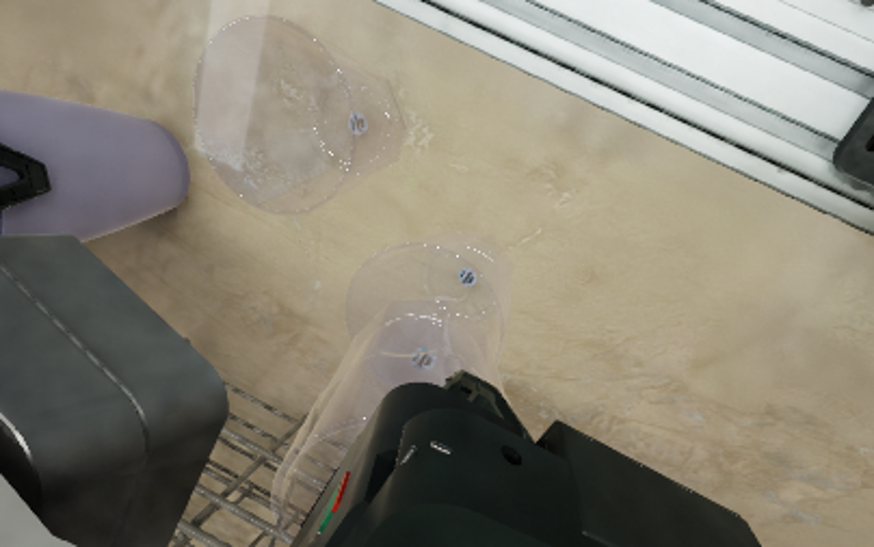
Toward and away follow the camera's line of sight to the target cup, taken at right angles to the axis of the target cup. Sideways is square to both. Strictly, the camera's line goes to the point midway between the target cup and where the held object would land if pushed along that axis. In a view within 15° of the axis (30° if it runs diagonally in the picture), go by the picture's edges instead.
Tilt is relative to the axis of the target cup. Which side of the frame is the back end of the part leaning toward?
Right
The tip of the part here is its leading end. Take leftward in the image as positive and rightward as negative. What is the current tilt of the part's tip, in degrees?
18°
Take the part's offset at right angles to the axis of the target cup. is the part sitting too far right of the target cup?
yes
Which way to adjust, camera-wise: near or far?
Near.
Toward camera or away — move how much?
4 mm toward the camera.
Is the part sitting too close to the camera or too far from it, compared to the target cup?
Too far
